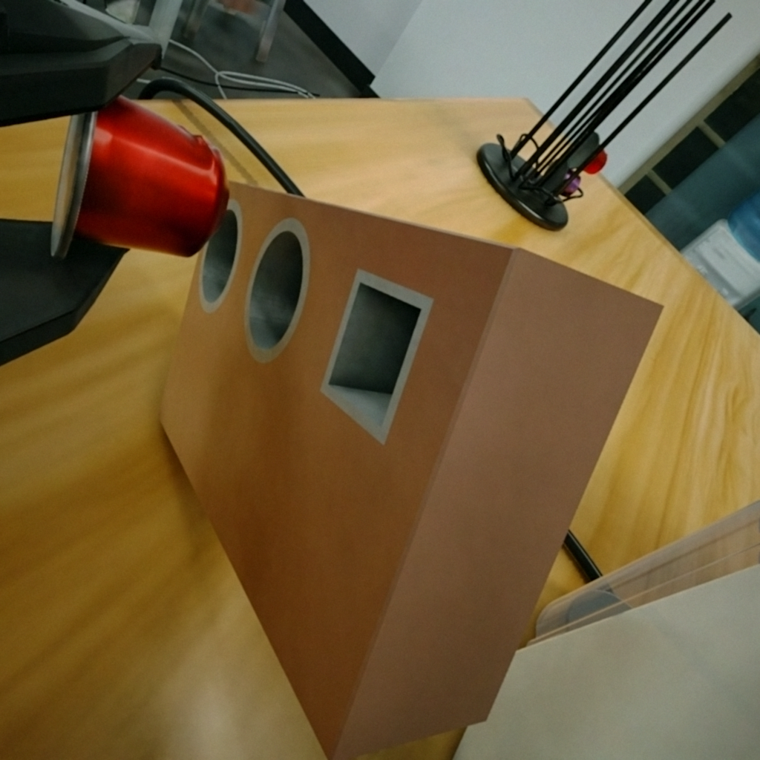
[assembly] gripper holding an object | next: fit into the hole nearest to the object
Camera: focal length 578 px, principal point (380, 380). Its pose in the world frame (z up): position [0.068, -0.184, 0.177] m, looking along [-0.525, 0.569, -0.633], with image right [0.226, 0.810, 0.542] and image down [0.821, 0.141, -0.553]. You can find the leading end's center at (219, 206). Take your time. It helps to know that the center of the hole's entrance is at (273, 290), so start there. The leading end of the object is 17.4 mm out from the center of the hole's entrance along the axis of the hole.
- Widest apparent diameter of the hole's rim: 122 px
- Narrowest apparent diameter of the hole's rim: 48 px
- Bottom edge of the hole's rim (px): (259, 348)
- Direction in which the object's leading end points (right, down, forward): [0.81, 0.13, 0.57]
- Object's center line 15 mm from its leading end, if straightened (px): (144, 182)
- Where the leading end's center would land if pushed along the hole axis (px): (294, 230)
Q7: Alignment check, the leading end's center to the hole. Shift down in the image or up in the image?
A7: Down
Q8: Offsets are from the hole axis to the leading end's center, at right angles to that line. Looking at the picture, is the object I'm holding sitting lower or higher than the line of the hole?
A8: higher
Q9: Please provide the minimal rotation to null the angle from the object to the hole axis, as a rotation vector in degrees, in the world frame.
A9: [0, 0, 0]
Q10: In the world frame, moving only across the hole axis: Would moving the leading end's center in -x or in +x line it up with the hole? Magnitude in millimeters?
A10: +x, 7.2 mm
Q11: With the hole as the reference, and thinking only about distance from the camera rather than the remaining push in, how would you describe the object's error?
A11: Closer to the camera than the target
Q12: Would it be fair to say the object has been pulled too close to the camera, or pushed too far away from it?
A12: pulled
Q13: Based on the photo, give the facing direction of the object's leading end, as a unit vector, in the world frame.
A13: [-0.01, 1.00, 0.01]
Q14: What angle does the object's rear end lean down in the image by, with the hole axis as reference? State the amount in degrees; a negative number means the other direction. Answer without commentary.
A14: +0.4
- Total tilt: 0.4°
